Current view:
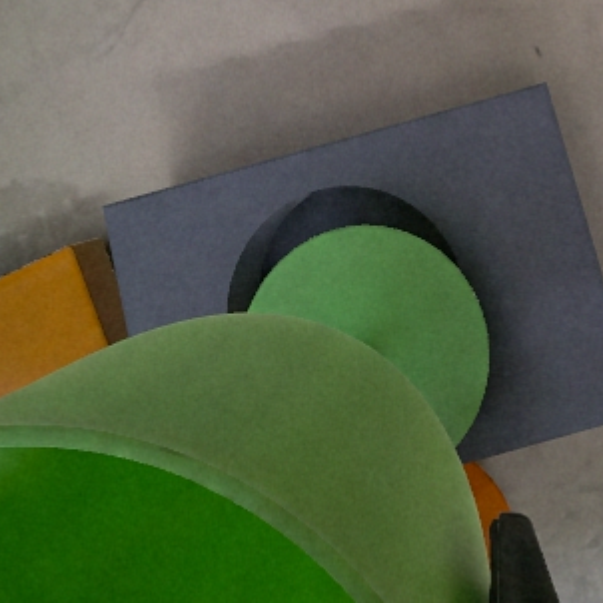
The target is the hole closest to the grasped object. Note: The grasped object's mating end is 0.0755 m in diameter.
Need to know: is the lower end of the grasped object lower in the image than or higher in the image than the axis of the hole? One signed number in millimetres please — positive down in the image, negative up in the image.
10
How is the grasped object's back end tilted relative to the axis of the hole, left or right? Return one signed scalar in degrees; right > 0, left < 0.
0.2
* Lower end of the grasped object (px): [364, 353]
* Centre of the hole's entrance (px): [345, 308]
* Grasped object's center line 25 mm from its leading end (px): [348, 380]
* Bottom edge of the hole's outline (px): [343, 437]
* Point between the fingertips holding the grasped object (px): [466, 567]
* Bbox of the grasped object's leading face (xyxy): [241, 225, 488, 487]
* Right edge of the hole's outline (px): [466, 309]
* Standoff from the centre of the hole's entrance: 13 mm
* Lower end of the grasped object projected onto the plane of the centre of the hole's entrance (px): [371, 340]
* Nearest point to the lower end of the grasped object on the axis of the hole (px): [337, 319]
